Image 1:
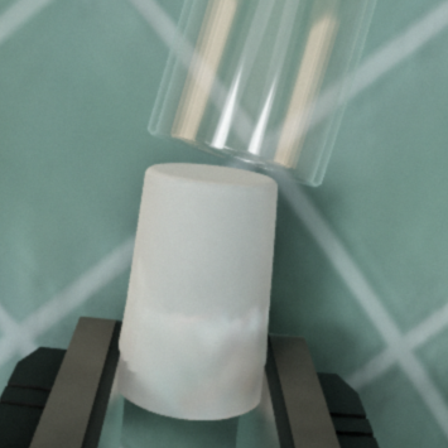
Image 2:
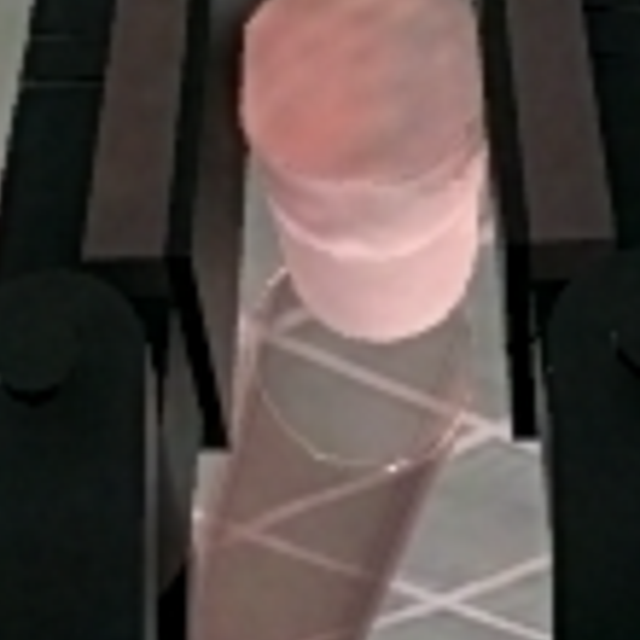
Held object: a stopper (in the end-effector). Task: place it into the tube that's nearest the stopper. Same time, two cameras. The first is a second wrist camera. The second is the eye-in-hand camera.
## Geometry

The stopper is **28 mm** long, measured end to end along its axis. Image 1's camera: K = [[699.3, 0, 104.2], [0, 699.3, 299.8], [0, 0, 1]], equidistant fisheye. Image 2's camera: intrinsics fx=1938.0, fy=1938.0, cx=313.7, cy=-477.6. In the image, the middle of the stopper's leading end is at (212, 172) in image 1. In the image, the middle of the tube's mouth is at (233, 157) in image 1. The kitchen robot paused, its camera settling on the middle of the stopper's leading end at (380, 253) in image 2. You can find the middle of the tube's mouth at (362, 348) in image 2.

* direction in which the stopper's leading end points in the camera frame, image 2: [0.08, 0.76, 0.65]
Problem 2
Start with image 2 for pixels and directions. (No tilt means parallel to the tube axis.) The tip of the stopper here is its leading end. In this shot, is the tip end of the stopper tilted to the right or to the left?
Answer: It's tilted to the right.
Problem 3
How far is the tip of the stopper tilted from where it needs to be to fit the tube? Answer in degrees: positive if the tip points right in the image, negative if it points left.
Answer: +11.8°
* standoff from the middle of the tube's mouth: 0.28 cm
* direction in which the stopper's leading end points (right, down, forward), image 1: [0.07, -0.94, -0.32]
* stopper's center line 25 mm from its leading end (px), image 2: (363, 87)
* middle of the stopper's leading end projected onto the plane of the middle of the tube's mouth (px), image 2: (376, 269)
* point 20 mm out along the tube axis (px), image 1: (180, 324)
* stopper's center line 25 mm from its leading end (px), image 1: (190, 365)
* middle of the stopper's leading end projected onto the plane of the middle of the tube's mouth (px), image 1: (219, 149)
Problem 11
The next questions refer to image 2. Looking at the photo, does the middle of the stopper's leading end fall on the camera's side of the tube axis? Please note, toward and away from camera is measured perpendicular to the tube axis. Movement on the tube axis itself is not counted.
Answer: no
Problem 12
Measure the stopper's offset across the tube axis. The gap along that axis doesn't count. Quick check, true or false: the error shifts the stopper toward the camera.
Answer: False
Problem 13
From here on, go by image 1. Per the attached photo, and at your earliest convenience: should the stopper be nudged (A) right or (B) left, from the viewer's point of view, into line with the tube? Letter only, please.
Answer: A
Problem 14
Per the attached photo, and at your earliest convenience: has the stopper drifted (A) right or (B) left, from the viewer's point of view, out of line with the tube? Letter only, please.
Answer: B
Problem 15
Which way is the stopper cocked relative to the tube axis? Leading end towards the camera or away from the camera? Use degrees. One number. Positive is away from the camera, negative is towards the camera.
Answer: -3.7
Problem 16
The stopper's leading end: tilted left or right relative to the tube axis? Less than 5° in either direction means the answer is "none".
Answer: left
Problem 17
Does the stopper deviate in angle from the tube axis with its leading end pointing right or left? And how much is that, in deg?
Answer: left, 11.3°
